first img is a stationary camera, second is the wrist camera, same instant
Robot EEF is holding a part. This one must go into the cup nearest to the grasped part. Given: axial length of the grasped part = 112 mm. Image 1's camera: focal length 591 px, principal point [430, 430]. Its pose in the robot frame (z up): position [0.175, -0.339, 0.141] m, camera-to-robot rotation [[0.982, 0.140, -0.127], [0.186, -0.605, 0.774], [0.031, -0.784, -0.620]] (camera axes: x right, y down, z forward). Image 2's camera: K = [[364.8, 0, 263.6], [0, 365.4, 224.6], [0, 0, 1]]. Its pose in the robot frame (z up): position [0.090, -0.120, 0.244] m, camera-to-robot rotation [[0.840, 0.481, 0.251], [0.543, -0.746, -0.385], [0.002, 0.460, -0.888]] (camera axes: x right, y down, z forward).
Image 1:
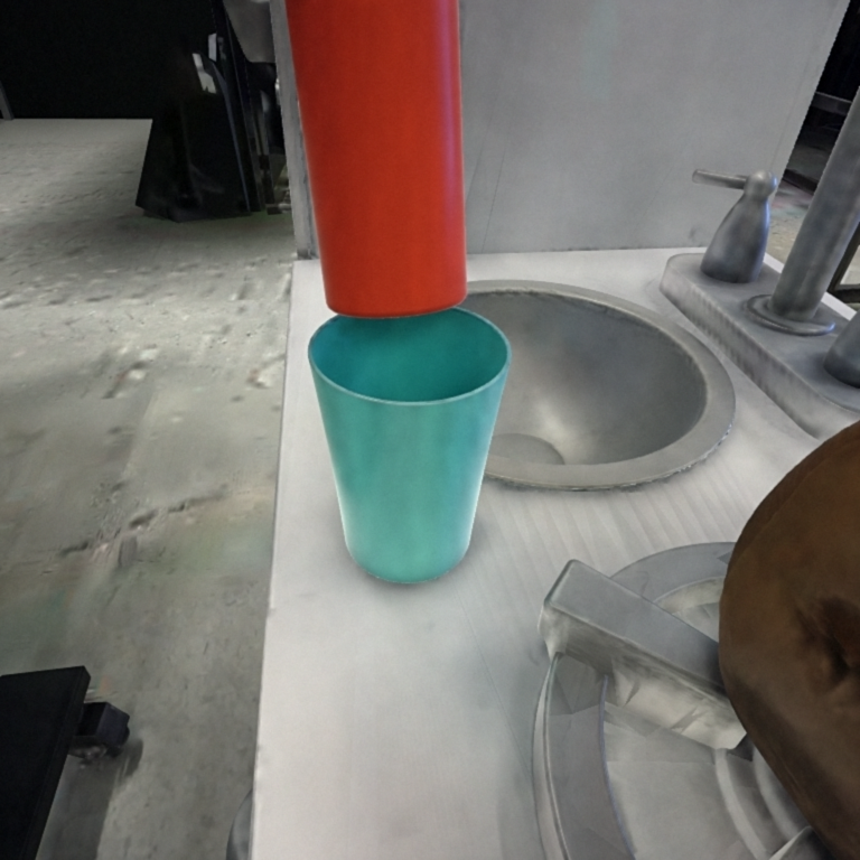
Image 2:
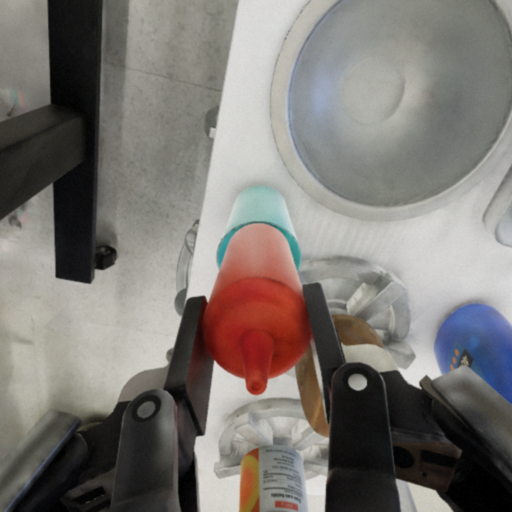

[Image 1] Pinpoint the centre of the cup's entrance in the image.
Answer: [410, 345]
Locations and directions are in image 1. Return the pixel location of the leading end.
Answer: [397, 303]
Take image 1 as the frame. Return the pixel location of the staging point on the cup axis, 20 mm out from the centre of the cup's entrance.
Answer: [411, 265]
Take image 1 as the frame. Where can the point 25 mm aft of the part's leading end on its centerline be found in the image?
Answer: [388, 193]
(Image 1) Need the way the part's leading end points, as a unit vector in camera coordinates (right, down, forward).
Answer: [0.06, 0.91, 0.41]
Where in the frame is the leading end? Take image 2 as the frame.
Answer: [258, 253]
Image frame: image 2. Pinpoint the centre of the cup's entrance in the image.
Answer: [259, 259]
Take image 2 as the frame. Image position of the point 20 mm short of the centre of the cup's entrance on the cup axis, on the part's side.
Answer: [258, 280]
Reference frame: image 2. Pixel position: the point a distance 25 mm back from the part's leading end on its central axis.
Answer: [258, 268]
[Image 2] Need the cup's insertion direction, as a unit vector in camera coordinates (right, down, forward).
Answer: [0.00, -0.46, 0.89]
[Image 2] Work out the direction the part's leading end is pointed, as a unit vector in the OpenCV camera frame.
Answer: [-0.01, -0.21, 0.98]
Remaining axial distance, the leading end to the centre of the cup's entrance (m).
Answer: 0.0071 m
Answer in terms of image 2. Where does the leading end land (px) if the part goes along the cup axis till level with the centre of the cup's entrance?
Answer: [258, 246]
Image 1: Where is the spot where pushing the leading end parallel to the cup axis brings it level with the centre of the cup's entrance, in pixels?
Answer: [397, 328]
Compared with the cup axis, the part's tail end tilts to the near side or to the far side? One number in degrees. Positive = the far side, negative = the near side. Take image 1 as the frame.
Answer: 15
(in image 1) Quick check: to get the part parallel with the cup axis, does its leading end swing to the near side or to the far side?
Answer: Far side
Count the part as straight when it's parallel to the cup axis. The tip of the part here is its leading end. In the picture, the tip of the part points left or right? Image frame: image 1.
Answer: right
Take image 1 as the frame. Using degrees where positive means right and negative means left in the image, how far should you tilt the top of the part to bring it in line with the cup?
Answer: 5°
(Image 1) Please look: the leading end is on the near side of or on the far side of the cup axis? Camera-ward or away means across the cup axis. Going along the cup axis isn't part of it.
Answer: Far side
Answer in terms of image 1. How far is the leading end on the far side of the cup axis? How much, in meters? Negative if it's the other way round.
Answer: 0.0079
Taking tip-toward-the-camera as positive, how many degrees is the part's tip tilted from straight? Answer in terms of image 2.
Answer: -15 degrees
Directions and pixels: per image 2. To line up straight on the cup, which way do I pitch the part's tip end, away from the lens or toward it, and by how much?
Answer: Toward the lens, 15°
